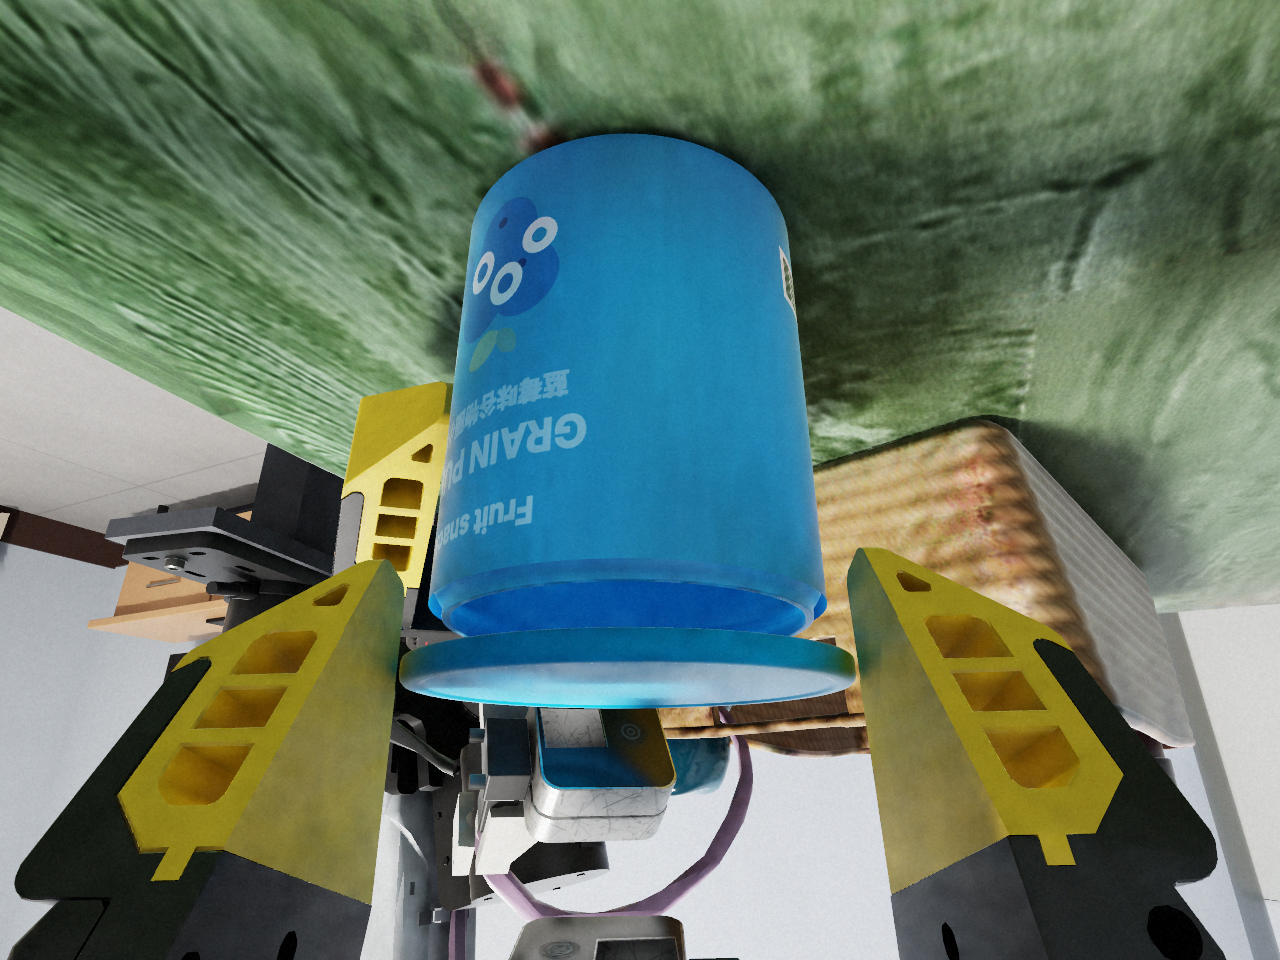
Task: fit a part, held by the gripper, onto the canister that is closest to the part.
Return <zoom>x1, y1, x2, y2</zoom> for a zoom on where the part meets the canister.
<zoom>280, 250, 990, 960</zoom>
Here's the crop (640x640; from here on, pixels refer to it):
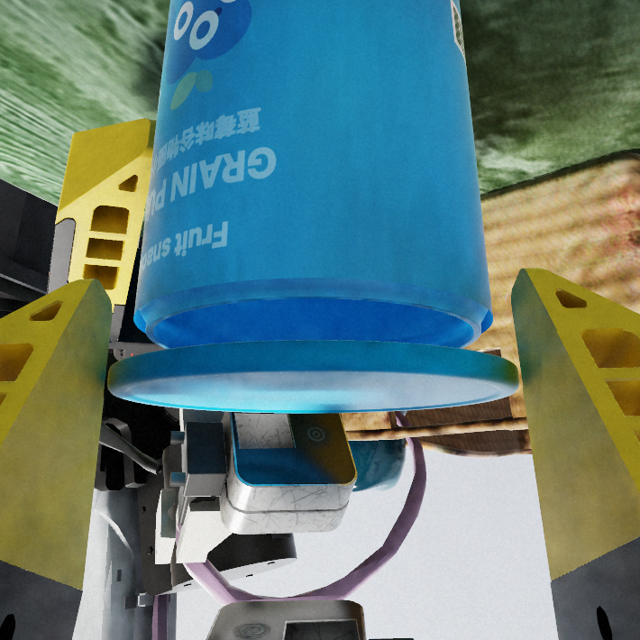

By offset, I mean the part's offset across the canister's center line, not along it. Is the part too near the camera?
Yes

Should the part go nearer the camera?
No

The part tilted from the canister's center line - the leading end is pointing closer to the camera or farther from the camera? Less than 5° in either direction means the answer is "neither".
neither
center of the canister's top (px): [314, 340]
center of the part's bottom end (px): [314, 375]
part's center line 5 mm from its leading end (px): [314, 395]
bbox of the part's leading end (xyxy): [110, 339, 517, 396]
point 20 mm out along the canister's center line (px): [313, 417]
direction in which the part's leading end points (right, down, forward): [0.00, -0.93, 0.38]
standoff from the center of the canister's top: 10.5 mm
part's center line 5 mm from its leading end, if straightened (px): [314, 395]
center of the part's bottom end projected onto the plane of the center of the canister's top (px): [314, 334]
